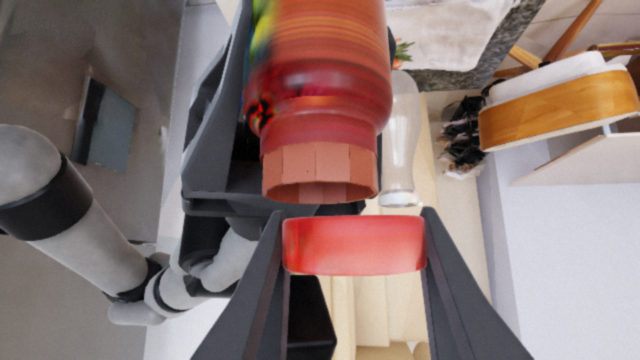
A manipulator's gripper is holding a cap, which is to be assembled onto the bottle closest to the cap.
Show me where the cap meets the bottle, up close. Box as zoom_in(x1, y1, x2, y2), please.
zoom_in(190, 0, 550, 360)
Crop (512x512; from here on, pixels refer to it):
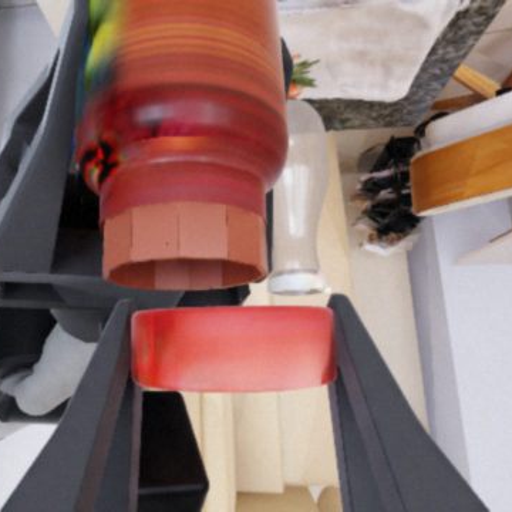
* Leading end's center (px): (230, 309)
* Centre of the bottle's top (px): (184, 277)
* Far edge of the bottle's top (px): (187, 291)
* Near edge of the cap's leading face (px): (236, 305)
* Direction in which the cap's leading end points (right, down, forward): [-0.02, -0.99, 0.15]
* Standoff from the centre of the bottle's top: 8.6 mm
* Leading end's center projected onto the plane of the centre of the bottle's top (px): (229, 274)
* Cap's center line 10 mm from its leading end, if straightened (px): (231, 352)

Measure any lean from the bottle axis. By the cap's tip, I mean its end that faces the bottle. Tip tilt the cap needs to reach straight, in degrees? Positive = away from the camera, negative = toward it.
+6°

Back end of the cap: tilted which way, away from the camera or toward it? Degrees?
Away from the camera, 6°

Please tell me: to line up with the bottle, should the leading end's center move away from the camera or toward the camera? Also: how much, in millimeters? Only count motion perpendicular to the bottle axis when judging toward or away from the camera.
Away, 2.5 mm
